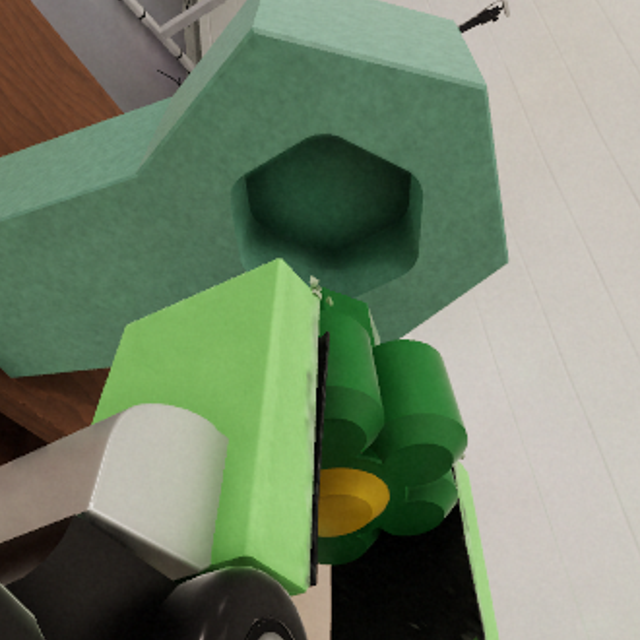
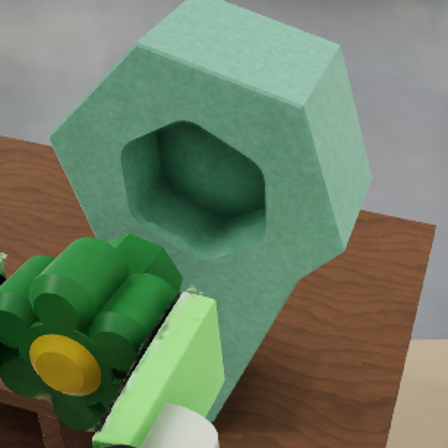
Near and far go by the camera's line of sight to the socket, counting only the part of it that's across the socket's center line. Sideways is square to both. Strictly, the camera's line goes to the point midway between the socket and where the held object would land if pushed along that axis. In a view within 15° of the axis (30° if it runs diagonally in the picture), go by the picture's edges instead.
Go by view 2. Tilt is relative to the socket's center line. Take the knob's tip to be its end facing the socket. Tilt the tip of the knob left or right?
Left
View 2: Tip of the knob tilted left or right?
Right
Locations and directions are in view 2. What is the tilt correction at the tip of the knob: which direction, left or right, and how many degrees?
Left, 3°
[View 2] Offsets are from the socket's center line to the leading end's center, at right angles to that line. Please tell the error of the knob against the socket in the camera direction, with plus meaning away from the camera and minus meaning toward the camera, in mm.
+2 mm
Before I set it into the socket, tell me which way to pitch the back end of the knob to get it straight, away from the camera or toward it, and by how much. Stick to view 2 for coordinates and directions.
Away from the camera by 4°
